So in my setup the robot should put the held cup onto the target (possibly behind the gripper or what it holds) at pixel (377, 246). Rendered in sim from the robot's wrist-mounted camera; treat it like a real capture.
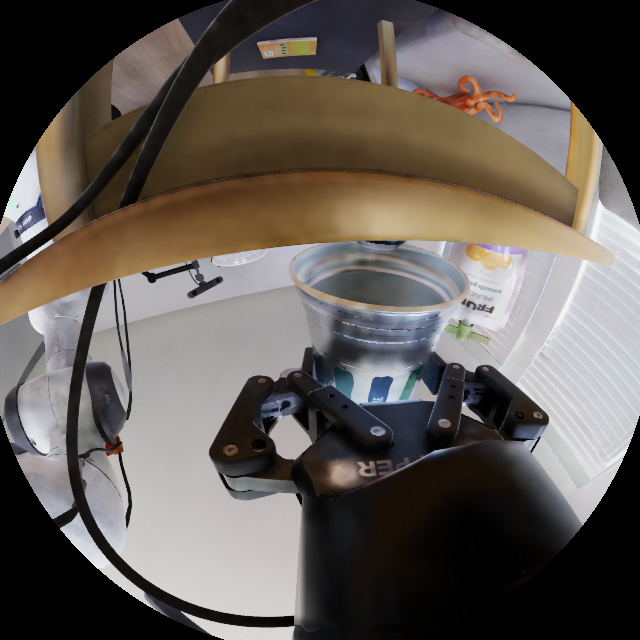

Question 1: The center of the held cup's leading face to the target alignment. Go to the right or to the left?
Left
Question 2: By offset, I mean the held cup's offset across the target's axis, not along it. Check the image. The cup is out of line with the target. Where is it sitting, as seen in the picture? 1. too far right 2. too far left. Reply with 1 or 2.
1
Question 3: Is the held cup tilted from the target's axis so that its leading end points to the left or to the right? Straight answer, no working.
Left
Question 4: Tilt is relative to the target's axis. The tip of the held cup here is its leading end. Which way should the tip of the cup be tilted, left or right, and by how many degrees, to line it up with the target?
Right, 1.5 degrees
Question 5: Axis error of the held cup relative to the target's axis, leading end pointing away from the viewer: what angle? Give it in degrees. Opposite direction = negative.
2.4
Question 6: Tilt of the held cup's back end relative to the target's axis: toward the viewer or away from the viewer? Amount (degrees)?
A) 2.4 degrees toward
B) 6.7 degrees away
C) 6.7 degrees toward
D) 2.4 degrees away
A
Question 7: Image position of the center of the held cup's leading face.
(380, 261)
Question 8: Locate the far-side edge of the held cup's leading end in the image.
(382, 239)
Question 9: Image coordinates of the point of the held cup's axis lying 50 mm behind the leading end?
(372, 336)
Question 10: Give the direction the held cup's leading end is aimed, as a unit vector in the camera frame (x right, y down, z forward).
[-0.03, -0.83, -0.56]
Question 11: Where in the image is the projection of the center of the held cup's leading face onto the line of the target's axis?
(375, 259)
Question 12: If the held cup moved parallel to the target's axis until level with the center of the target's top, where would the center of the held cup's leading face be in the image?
(382, 248)
